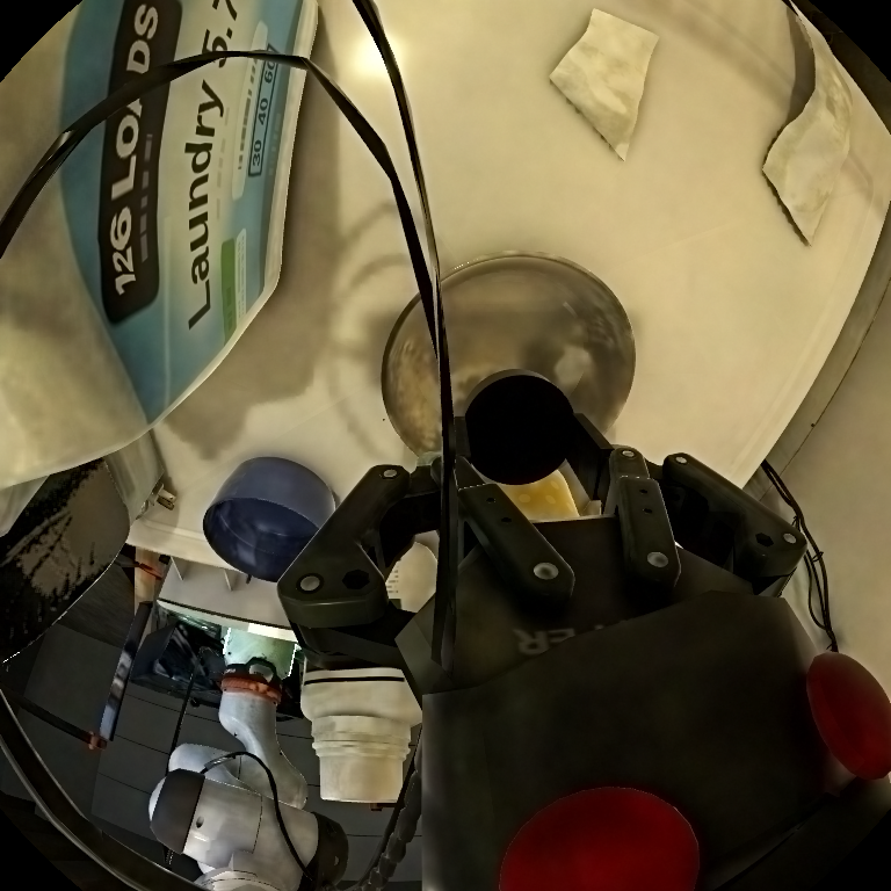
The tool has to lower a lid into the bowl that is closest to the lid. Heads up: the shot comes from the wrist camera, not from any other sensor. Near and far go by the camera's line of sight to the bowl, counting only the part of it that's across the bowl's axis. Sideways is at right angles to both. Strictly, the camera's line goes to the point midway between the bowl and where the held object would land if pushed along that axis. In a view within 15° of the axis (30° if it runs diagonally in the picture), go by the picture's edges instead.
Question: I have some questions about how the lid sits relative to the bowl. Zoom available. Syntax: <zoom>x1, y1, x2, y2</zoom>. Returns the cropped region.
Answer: <zoom>310, 60, 820, 570</zoom>
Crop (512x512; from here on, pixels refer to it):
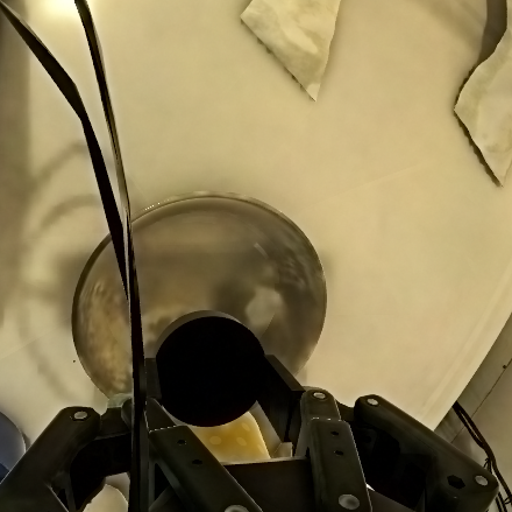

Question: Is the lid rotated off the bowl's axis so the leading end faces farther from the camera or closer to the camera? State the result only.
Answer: Farther

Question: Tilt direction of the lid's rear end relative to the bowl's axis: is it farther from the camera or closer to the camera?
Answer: Closer
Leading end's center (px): (205, 363)
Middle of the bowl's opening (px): (207, 326)
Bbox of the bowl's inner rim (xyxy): [77, 197, 323, 422]
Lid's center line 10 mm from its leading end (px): (209, 370)
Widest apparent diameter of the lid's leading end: 108 px
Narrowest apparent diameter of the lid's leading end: 101 px
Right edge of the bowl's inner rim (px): (322, 280)
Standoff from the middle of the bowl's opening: 33.9 mm
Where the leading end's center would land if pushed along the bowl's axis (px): (191, 326)
